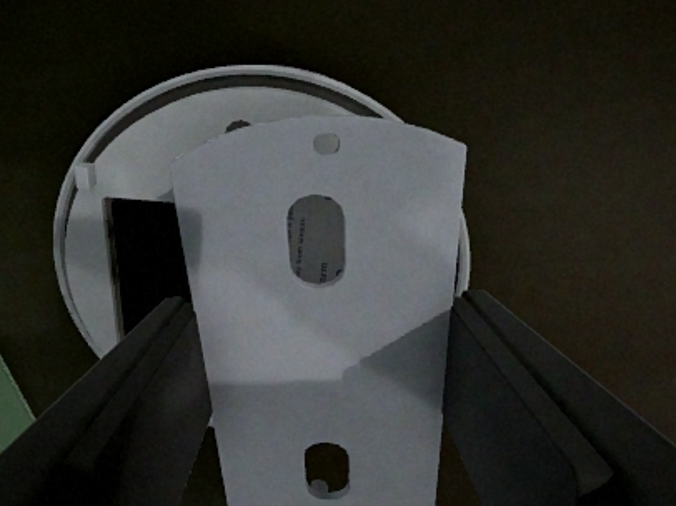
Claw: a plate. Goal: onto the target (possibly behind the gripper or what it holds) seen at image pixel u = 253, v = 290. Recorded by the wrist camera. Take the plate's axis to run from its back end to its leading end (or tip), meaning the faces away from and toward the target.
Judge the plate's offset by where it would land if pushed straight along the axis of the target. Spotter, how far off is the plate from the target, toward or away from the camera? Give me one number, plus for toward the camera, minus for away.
+3 mm
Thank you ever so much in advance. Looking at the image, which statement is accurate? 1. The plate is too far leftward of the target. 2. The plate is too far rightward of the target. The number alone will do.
2
